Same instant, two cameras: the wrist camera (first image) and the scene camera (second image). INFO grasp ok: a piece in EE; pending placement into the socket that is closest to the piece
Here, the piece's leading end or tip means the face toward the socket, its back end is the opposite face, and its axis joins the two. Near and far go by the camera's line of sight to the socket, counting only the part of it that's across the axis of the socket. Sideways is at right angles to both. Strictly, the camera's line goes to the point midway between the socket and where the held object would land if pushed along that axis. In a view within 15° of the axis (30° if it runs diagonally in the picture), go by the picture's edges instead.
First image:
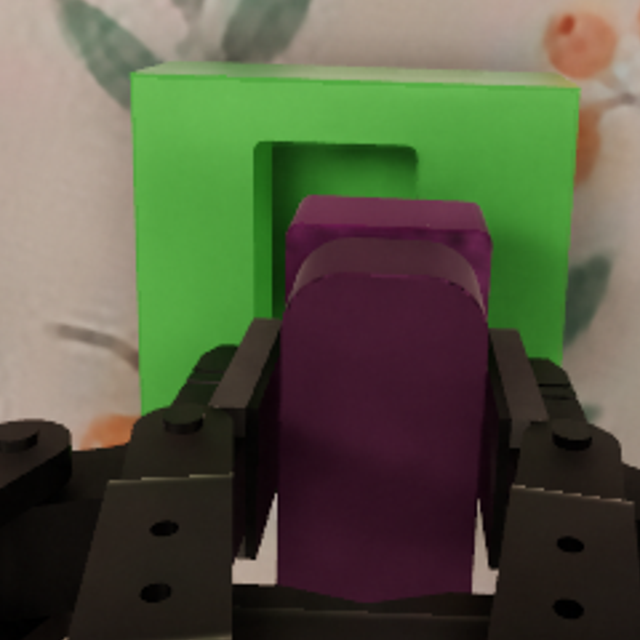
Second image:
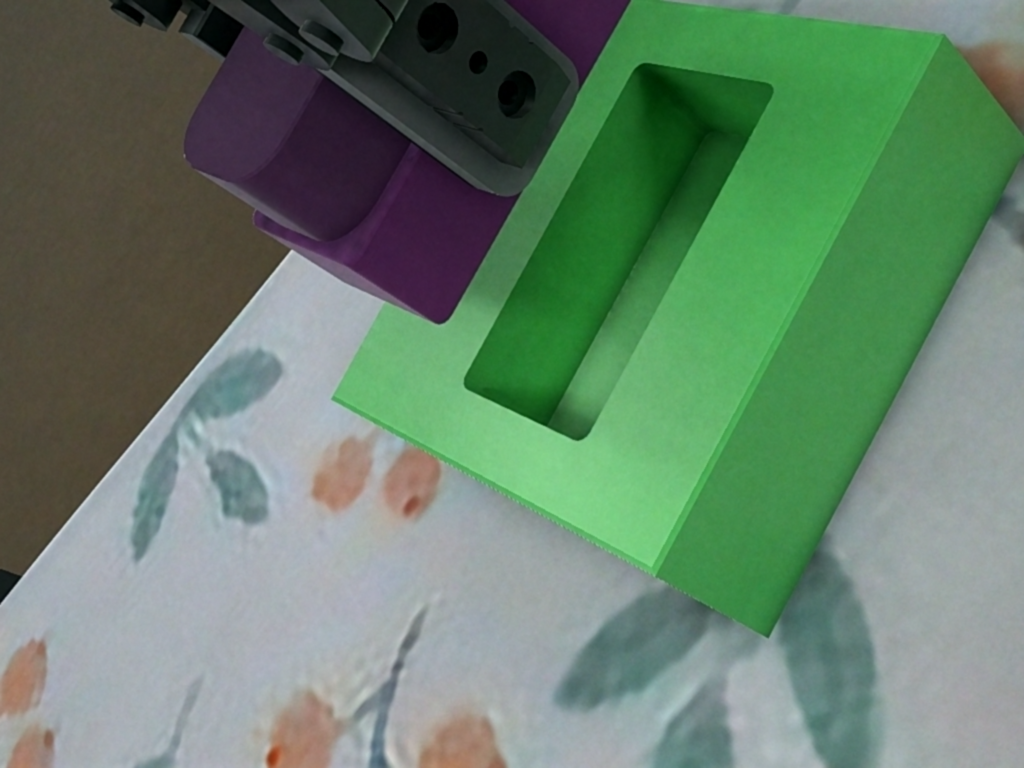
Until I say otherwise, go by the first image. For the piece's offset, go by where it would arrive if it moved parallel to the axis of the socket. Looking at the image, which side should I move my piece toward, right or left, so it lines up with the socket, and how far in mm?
Left, 12.0 mm
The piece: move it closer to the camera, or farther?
Closer
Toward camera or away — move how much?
2.7 mm toward the camera.
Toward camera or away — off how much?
2.7 mm away from the camera.
